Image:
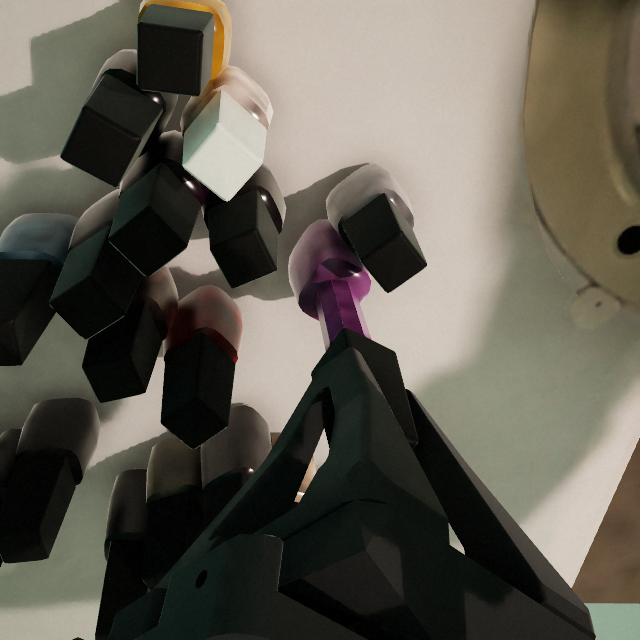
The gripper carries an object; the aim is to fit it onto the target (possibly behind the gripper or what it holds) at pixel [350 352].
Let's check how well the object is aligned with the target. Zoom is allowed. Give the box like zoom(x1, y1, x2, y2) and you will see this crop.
zoom(280, 290, 400, 410)
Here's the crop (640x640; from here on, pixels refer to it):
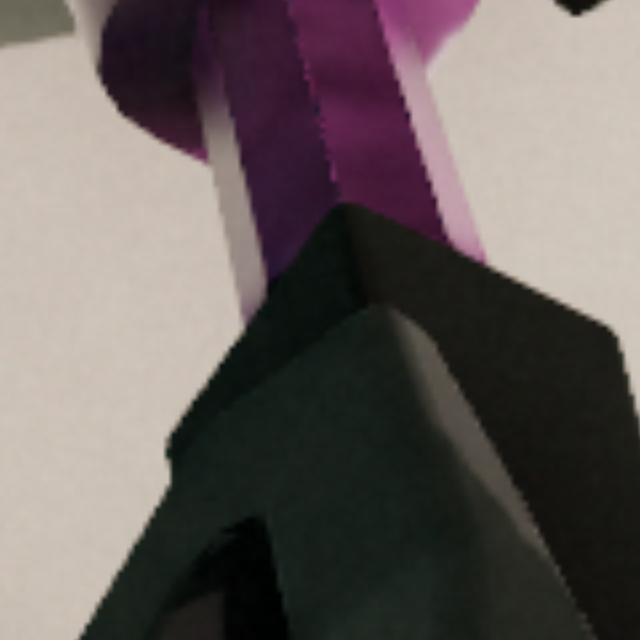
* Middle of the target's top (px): [374, 332]
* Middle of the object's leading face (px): [391, 394]
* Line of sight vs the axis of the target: 34°
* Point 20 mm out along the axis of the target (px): [427, 532]
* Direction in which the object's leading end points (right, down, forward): [-0.10, -0.50, 0.86]
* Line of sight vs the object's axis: 35°
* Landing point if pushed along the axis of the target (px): [369, 312]

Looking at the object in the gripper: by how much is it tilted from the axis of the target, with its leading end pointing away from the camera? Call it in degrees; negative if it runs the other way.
0

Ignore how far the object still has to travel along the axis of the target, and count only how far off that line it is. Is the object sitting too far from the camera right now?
No

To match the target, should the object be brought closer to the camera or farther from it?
Farther
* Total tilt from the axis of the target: 0°
